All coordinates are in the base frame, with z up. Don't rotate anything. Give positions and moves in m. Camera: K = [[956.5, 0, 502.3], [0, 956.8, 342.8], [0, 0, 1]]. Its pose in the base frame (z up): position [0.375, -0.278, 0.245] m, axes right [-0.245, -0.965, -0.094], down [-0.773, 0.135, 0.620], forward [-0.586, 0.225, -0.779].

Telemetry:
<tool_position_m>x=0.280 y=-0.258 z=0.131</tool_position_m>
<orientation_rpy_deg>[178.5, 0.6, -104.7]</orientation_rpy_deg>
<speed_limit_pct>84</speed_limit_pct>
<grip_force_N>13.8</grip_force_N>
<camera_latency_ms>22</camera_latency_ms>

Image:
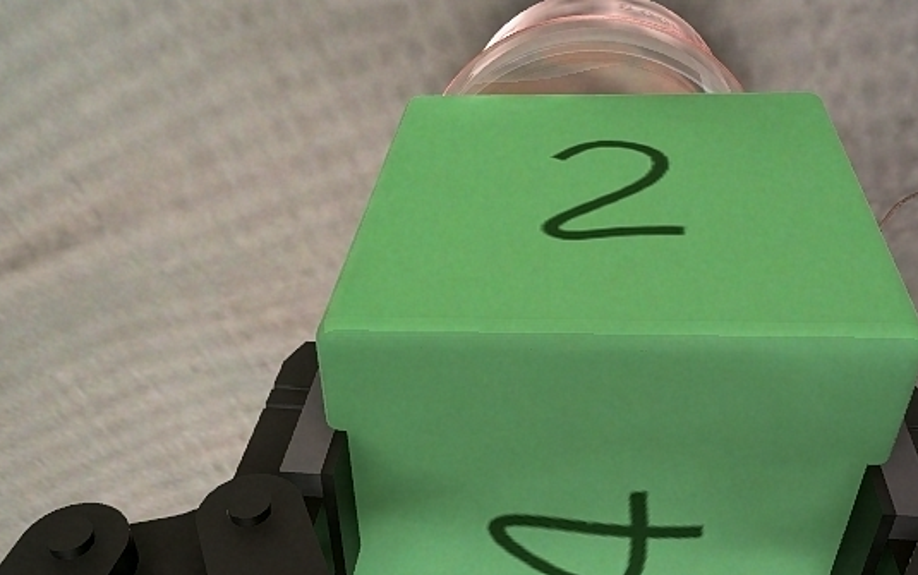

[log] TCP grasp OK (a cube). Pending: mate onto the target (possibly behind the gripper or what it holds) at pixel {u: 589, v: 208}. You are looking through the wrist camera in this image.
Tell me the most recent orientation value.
[178.5, 0.6, -104.7]

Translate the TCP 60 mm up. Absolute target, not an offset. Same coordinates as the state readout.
x=0.280 y=-0.258 z=0.191

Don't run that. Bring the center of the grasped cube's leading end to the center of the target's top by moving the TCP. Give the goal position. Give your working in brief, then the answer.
Now at x=0.280 y=-0.258 z=0.131
Move by x=-0.010 y=0.004 z=-0.041
x: 0.280 - 0.010 = 0.270
y: -0.258 + 0.004 = -0.254
z: 0.131 - 0.041 = 0.090
Answer: x=0.270 y=-0.254 z=0.090
